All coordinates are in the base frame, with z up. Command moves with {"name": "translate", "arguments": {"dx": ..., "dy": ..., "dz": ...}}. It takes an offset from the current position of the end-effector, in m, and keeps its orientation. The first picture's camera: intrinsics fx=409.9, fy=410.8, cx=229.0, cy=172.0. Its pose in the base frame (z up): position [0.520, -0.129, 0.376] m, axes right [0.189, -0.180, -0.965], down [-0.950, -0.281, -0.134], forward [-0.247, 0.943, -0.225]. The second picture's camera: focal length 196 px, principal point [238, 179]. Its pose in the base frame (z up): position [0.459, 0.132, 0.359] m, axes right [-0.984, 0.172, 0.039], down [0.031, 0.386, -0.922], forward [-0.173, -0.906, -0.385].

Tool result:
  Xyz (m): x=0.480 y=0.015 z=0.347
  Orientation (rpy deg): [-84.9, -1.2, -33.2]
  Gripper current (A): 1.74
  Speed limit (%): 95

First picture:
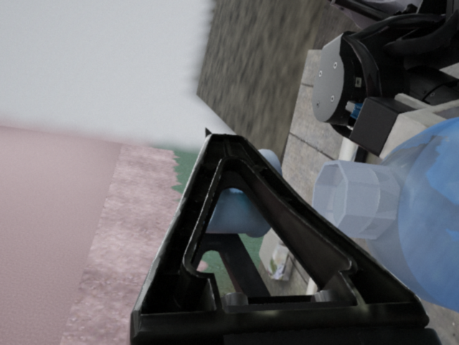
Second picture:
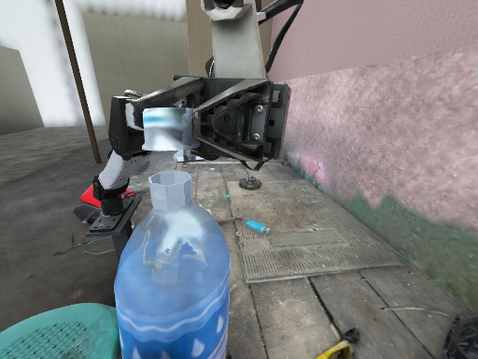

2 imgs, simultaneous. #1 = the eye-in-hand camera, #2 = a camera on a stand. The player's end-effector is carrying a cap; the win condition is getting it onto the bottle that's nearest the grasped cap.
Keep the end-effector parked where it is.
{"name": "translate", "arguments": {"dx": 0.000, "dy": 0.000, "dz": 0.000}}
